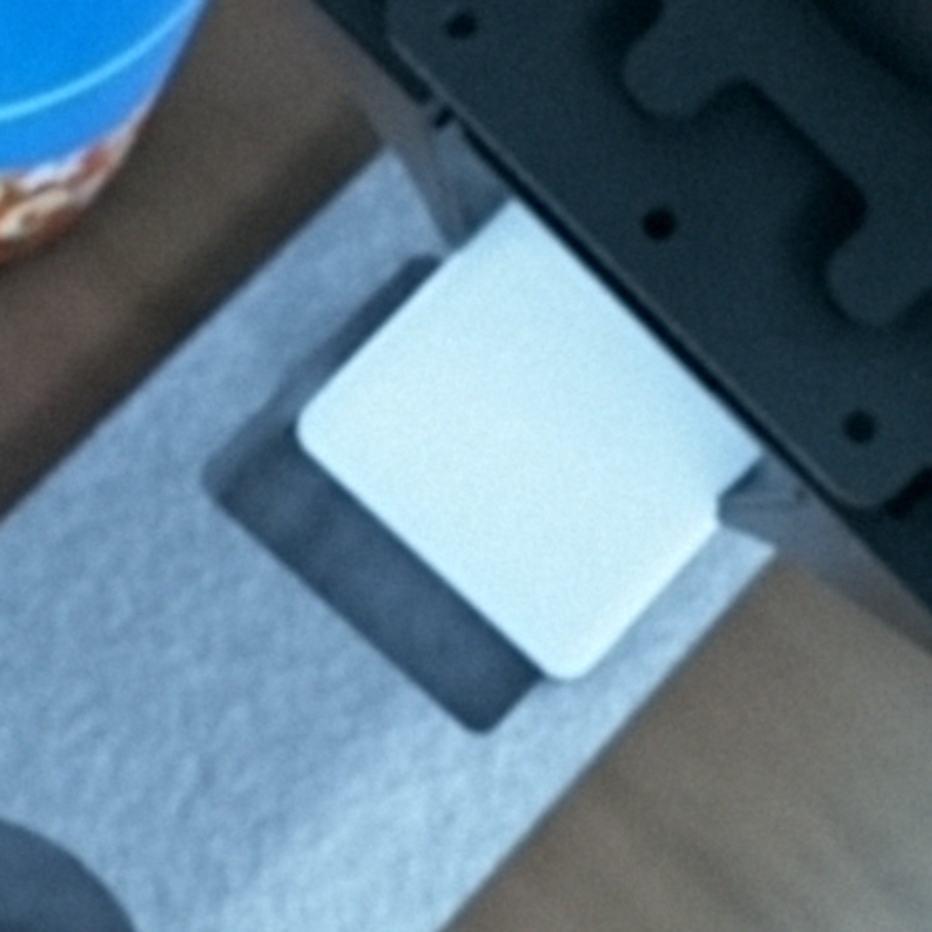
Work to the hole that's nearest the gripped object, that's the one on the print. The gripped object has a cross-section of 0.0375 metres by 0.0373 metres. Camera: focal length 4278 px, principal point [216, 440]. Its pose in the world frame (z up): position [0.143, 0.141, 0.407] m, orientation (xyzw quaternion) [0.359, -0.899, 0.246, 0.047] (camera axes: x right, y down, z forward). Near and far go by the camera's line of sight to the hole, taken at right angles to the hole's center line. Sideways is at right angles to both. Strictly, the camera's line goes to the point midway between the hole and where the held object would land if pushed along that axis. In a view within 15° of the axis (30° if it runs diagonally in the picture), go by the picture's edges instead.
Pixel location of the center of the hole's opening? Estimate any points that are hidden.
[451, 488]
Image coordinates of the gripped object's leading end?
[538, 440]
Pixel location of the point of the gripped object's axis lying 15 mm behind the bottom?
[585, 387]
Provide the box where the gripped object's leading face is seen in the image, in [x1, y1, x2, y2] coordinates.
[285, 198, 784, 691]
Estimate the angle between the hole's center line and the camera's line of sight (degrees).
30
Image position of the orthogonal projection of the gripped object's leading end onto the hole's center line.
[461, 475]
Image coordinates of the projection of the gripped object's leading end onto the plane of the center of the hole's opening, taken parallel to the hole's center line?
[528, 453]
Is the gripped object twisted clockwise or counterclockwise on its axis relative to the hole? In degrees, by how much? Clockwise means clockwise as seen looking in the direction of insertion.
0°
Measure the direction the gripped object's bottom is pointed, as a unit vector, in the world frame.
[0.03, -0.08, -1.00]
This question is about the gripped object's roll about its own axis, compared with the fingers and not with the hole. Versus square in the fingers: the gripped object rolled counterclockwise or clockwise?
Counterclockwise
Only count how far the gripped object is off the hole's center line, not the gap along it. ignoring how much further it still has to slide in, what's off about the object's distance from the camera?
it's too far
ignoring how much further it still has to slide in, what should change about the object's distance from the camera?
make it closer
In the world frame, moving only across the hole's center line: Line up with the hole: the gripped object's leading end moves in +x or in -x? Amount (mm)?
3 mm +x
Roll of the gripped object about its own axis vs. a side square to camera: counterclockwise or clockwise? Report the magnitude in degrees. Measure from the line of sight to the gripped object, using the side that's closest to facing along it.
1° clockwise
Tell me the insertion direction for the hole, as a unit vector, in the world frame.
[0.00, 0.00, -1.00]
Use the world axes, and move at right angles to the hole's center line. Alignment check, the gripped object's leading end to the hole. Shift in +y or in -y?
+y
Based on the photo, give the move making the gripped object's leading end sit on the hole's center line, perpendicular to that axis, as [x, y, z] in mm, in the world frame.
[3.1, 9.1, 0.0]
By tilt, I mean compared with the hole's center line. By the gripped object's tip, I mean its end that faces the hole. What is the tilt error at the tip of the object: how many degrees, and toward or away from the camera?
4° away from the camera
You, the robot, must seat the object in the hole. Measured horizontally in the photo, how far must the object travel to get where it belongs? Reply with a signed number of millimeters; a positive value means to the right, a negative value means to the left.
-4 mm
